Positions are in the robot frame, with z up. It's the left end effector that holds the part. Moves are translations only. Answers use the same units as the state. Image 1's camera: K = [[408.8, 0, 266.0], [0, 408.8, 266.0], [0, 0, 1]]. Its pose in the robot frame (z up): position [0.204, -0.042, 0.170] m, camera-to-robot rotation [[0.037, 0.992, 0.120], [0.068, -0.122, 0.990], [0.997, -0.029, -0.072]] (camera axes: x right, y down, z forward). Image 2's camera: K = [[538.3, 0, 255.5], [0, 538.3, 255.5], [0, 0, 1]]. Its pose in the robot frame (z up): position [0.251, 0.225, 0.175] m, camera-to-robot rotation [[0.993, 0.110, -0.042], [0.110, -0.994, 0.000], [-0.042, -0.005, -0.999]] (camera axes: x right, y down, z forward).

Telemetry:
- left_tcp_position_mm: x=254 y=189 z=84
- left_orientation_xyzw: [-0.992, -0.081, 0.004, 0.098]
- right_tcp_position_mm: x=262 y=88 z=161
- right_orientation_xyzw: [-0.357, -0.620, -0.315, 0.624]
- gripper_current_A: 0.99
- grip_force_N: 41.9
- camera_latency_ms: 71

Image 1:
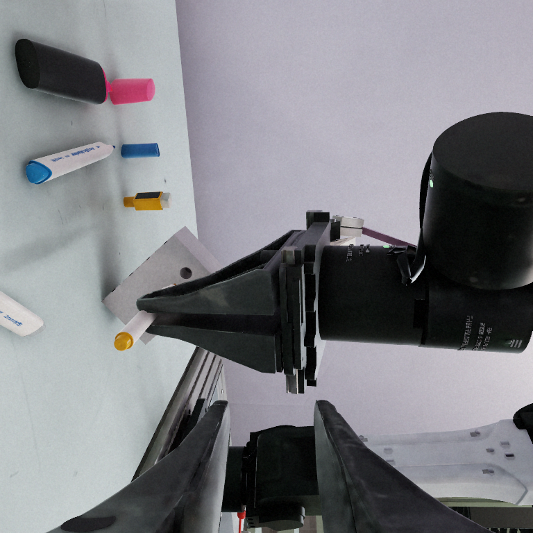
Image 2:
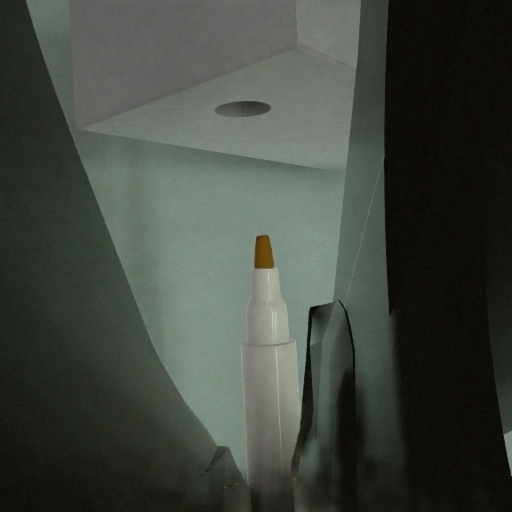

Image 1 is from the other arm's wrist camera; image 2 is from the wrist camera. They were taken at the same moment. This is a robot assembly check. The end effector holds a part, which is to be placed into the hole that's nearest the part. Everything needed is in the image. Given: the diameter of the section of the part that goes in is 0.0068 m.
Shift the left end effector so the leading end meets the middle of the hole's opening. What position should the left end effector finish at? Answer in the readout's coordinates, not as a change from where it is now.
x=249 y=208 z=87
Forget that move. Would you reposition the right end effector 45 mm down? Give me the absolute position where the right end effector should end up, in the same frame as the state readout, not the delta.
x=262 y=88 z=116
